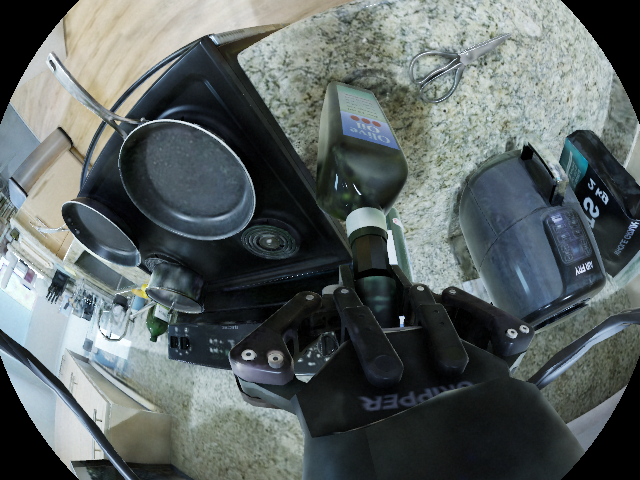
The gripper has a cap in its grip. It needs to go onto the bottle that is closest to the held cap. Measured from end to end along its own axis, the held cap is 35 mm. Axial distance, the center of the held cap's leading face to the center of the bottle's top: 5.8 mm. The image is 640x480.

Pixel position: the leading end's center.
(372, 285)
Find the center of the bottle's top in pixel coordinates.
(372, 277)
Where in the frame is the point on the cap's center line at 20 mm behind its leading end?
(375, 314)
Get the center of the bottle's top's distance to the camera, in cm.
15.9 cm
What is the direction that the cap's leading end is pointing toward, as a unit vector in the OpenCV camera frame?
[0.01, -0.84, 0.54]
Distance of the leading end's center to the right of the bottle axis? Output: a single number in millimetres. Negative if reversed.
-0.5
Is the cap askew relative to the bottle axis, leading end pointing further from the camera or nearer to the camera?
nearer
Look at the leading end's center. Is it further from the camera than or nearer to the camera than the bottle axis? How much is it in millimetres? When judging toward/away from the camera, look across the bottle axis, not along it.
further, 0.3 mm
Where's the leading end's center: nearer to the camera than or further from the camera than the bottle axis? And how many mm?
further, 0.3 mm
